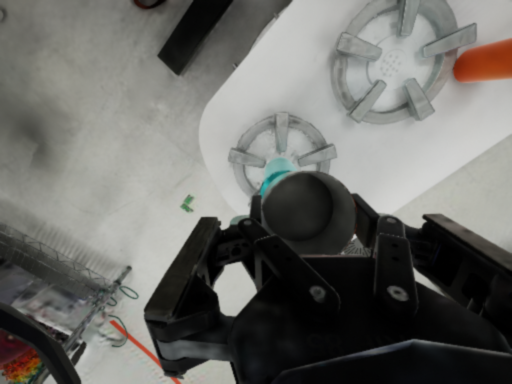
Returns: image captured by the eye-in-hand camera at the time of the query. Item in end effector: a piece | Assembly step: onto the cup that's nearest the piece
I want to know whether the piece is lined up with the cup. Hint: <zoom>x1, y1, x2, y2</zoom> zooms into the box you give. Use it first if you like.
<zoom>230, 120, 390, 280</zoom>
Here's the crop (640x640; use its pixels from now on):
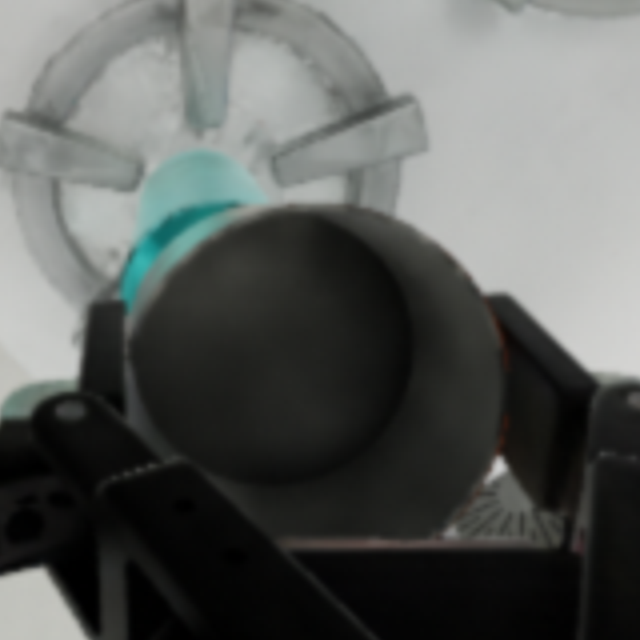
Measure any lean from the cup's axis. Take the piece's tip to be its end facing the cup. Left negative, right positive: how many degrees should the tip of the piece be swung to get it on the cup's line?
5°
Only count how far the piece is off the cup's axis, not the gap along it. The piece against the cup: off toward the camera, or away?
away
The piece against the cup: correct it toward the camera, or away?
toward the camera
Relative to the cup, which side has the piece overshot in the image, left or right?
Right
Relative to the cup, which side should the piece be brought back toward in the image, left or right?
Left
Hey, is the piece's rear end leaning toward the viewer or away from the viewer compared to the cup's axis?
toward
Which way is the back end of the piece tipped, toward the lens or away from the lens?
Toward the lens
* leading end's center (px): (266, 344)
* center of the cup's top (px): (218, 296)
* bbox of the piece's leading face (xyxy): [126, 204, 407, 479]
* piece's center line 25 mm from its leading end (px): (284, 363)
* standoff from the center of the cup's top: 12.7 mm
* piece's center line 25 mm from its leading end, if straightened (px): (282, 400)
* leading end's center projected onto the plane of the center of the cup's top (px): (259, 320)
